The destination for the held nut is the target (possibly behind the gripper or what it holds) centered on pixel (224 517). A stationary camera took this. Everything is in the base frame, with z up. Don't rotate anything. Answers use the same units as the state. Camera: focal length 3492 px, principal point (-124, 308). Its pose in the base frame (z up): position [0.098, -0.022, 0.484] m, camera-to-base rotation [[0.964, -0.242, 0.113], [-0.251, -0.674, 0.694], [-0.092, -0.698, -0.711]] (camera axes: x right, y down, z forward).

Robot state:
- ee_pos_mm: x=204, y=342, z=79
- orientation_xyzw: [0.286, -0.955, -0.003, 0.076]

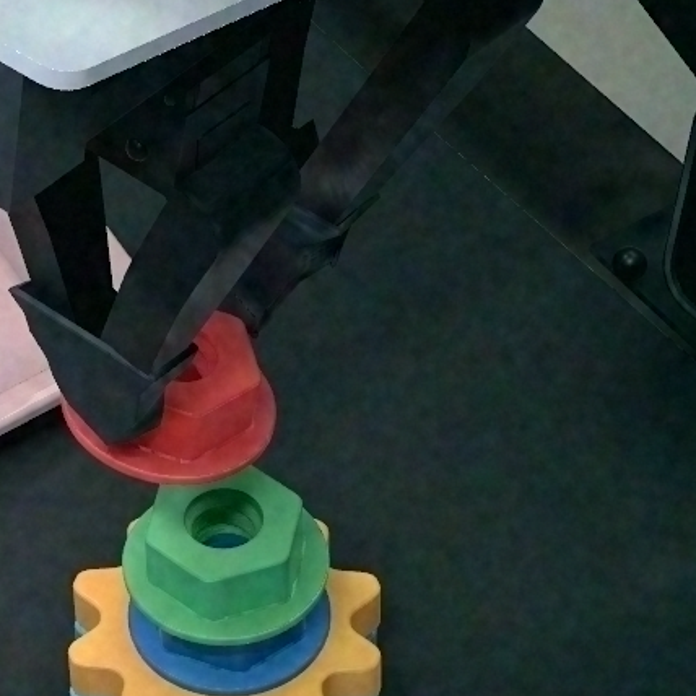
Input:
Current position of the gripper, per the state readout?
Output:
x=204, y=342, z=79
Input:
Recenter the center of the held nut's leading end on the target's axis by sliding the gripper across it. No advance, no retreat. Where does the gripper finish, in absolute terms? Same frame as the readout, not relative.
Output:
x=212, y=339, z=79
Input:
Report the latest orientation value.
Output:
[0.286, -0.955, -0.003, 0.076]
